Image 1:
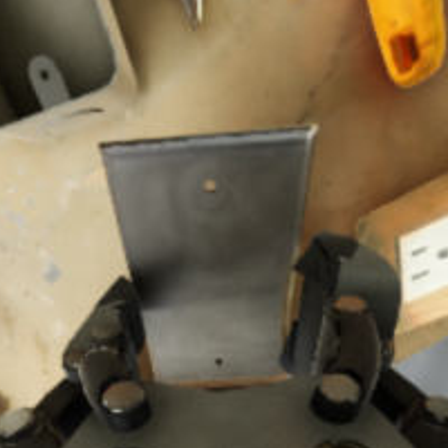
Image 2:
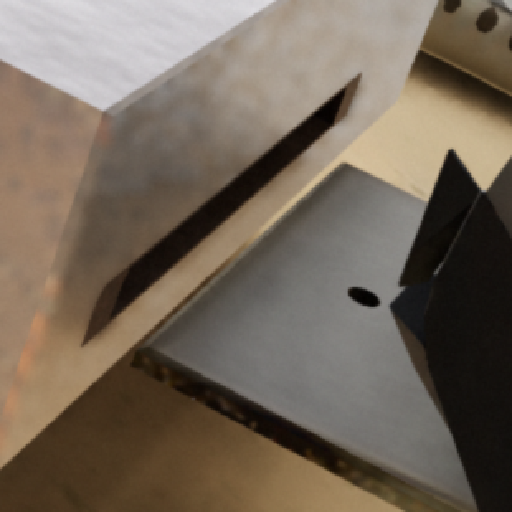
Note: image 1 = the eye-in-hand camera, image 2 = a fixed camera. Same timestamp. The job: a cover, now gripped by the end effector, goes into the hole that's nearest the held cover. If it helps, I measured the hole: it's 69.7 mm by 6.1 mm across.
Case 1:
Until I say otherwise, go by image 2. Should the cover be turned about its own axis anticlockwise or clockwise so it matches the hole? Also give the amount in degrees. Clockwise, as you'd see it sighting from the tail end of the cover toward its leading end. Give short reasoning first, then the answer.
Across its leading end, its midline runs from (246, 256) to (253, 238)
Matched to the hole, that would run from (246, 256) to (252, 238)
So it's rolled about 1° clockwise
Answer: Anticlockwise, 1 deg

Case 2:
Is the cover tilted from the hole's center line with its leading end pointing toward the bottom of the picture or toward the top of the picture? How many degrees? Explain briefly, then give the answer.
Leading end at (249, 247)
10 mm back along its center line: (325, 286)
If it were straight, that would be at (325, 286)
The difference has a component of 0.4 px toward the bottom of the picture
At about 8.7 px/mm, that's 0.4 / 8.7 = 0.0 mm
Its tail end leans asin(0.0 / 10) = 0° that way
Answer: 0 deg

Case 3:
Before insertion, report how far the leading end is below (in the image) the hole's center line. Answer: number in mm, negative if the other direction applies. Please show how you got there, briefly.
Leading end at (249, 247), hole at (244, 187)
Gap along the axis ≈ 3.8 mm
Pushed straight in, it lands at (221, 233)
Its miss has a component of 51.8 px toward the bottom of the picture
Scale that way ≈ 8.56 px/mm
Offset = 51.8 / 8.56 = 6.1 mm
Answer: +6.1

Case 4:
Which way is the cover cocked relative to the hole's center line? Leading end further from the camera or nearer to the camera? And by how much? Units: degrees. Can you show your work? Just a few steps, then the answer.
If it were straight, the cover would be seen about 79° from end-on
It's seen about 79° from end-on
Its tail end leans 79 - 79 = 0°
Answer: 0 deg
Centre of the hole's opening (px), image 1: (214, 392)
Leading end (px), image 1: (219, 379)
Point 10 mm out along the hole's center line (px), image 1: (213, 379)
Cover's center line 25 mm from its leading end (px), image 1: (217, 344)
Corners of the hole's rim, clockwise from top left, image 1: (148, 392), (279, 383), (281, 392), (148, 401)
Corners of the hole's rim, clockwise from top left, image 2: (126, 270), (348, 85), (332, 124), (109, 320)
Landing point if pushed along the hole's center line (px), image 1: (219, 384)
